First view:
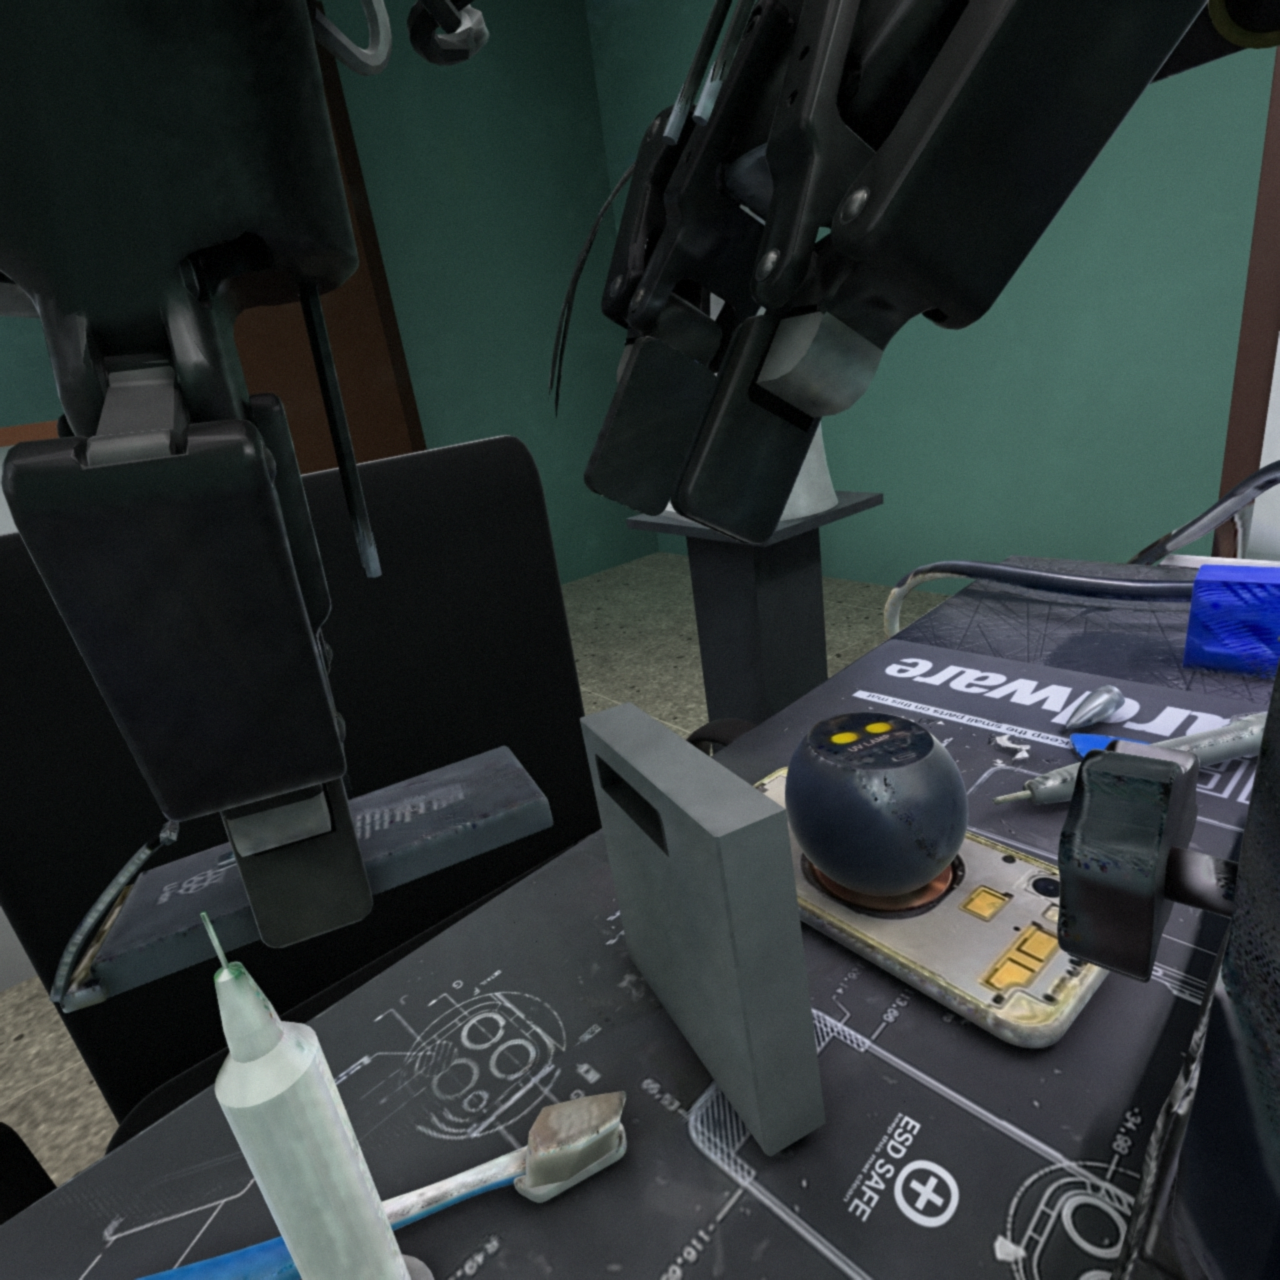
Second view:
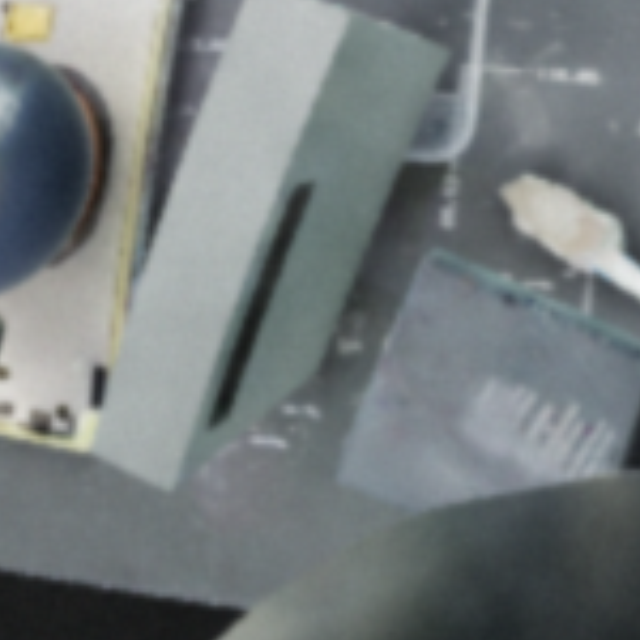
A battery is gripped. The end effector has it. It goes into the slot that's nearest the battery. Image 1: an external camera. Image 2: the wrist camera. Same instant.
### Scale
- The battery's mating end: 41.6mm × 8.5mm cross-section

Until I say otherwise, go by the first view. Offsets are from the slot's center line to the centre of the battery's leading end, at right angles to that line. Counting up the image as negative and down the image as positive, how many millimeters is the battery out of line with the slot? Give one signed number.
-14 mm
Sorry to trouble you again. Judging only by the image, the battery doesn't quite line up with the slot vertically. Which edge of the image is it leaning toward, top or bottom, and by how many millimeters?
Top, 14 mm
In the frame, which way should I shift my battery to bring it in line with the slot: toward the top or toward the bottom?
bottom
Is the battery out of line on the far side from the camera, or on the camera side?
On the camera side, 13 mm.
